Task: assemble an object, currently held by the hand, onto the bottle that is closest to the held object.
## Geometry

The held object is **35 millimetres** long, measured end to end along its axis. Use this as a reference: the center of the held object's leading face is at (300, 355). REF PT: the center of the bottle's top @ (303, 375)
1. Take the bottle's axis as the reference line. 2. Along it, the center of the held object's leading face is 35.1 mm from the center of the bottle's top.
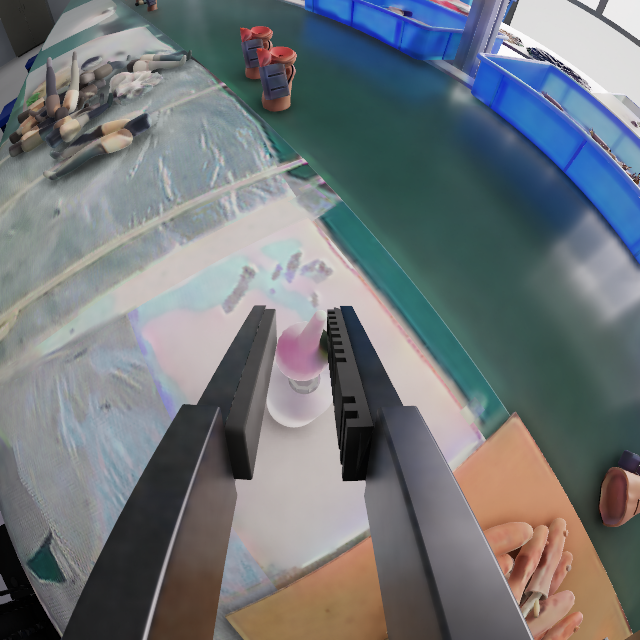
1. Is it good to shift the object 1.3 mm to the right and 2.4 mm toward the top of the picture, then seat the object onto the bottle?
Not yet. Tilt the object's top 6 degrees to the left and 2 degrees toward the top of the picture, pivoting on its lower end. Then make that move, and push it straight on.
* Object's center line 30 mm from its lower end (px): (315, 322)
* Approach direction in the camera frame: [-0.05, 0.40, 0.91]
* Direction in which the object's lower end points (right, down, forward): [-0.17, 0.36, 0.92]
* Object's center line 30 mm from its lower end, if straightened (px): (300, 316)
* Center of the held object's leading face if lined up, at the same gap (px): (304, 348)
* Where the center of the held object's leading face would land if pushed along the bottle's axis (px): (300, 381)
